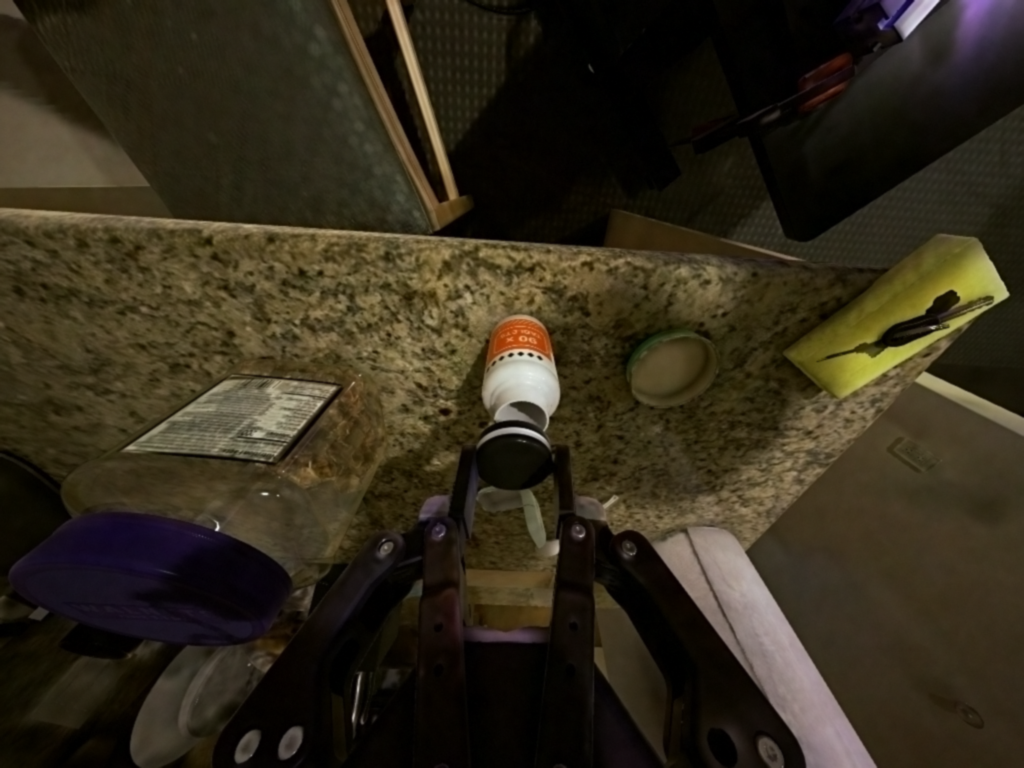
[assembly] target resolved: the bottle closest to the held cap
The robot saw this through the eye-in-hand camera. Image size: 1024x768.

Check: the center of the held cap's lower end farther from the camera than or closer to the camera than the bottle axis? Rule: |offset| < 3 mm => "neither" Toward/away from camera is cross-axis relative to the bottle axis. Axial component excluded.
farther
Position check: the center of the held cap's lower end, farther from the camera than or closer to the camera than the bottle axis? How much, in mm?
farther, 5 mm
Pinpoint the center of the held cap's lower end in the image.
x=513, y=447
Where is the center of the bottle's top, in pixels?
x=521, y=421
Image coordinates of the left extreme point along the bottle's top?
x=493, y=421
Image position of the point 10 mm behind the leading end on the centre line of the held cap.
x=513, y=461
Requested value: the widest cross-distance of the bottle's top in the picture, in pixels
55 px
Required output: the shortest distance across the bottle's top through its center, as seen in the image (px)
41 px
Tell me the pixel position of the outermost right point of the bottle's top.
x=549, y=421
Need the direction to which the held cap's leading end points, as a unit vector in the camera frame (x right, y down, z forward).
[0.00, -0.58, 0.82]
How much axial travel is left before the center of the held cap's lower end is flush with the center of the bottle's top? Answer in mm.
15 mm
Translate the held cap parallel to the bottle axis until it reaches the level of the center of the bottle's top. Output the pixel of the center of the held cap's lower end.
x=513, y=427
